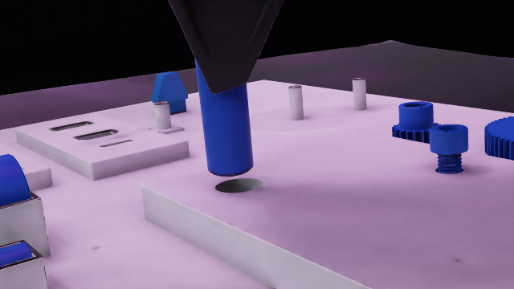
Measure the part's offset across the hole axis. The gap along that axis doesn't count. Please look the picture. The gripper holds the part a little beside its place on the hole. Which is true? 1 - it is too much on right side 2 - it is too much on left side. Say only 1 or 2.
2

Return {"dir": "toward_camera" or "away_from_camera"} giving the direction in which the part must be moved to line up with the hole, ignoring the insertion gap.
{"dir": "away_from_camera"}

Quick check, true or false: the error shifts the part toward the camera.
True

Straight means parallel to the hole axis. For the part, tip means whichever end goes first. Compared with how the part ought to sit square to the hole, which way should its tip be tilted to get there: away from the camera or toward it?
Toward it

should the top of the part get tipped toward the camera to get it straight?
no
